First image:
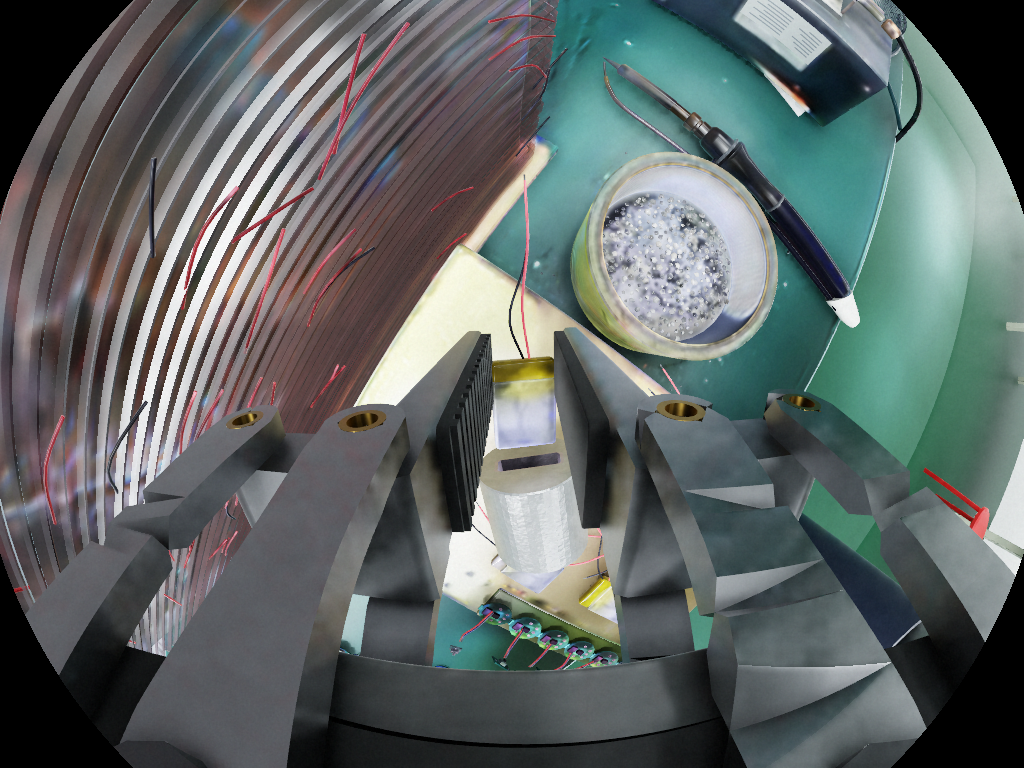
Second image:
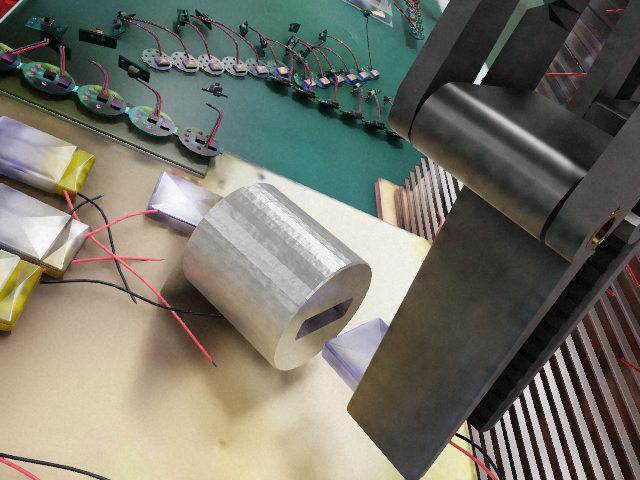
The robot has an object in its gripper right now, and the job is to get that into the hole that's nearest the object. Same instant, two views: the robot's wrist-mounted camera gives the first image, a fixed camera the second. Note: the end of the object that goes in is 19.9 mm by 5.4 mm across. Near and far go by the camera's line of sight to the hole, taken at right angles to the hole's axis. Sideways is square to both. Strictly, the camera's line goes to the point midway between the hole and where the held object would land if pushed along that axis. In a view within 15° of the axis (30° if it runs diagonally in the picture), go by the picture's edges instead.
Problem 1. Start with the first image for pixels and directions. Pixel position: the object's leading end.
(525, 443)

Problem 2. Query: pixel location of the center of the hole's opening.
(528, 461)

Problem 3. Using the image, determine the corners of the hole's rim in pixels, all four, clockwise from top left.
(498, 460), (559, 452), (561, 463), (497, 471)

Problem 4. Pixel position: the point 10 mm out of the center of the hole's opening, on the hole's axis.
(524, 436)

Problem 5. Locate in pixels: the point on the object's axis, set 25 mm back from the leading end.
(523, 372)

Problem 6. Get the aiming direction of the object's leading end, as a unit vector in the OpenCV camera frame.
[0.04, 0.94, 0.34]

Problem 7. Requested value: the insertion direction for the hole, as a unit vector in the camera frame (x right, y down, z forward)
[0.16, 0.93, 0.33]

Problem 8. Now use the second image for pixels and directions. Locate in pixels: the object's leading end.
(349, 334)

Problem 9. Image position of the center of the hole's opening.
(325, 318)

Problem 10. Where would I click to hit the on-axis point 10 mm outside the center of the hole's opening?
(352, 342)

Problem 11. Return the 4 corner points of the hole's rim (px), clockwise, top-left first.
(303, 321), (354, 296), (344, 315), (293, 341)

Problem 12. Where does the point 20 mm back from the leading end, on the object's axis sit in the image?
(403, 390)

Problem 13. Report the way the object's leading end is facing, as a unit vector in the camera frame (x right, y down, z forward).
[-0.61, -0.60, 0.51]

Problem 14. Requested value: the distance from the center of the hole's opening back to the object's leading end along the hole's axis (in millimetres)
8

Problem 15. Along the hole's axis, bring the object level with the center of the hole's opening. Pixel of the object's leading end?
(327, 313)

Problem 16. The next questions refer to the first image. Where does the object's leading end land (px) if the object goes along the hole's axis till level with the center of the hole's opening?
(528, 464)

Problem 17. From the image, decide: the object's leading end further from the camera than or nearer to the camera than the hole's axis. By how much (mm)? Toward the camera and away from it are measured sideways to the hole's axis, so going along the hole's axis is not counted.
2 mm nearer

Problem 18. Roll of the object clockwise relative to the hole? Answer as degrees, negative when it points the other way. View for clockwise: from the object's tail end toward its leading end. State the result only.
-9

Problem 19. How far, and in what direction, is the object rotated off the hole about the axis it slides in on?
9 degrees counterclockwise

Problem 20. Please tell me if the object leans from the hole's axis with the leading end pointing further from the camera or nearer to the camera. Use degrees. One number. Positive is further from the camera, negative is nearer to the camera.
1
